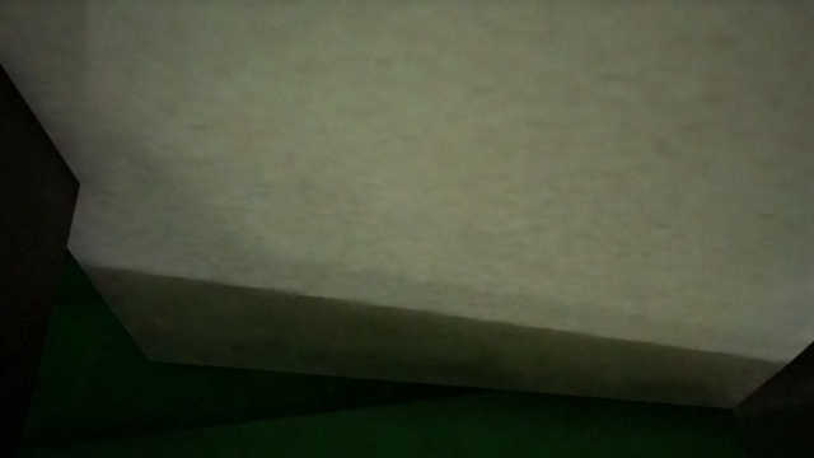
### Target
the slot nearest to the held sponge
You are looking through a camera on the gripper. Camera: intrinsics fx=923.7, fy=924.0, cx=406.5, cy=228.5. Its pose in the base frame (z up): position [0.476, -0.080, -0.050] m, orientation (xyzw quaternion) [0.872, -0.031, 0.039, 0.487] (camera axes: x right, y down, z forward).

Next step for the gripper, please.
Swing the held sponge's tail end 3° left and 6° farther from the camera, pivoting on its leading end. Roll it 10° counterclockwise, as seen from its tail end. Move the held sponge 25 mm left and 11 mm farther from the camera. Then push it straight in.
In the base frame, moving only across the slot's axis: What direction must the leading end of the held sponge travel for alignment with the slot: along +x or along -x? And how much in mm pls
27 mm -x
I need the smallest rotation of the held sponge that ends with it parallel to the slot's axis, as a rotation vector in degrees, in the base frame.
[-5, 0, 5]
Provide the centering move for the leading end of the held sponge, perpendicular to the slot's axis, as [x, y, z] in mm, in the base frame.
[-26.8, -1.9, -5.0]
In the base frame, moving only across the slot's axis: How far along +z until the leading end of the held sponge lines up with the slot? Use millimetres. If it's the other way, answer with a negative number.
-5
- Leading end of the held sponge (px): (445, 291)
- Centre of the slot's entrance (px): (248, 325)
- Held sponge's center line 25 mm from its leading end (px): (455, 191)
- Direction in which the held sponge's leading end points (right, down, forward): [0.00, 0.45, 0.90]
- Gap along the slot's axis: 12 mm
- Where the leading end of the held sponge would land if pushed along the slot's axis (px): (450, 333)
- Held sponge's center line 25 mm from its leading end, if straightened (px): (432, 173)
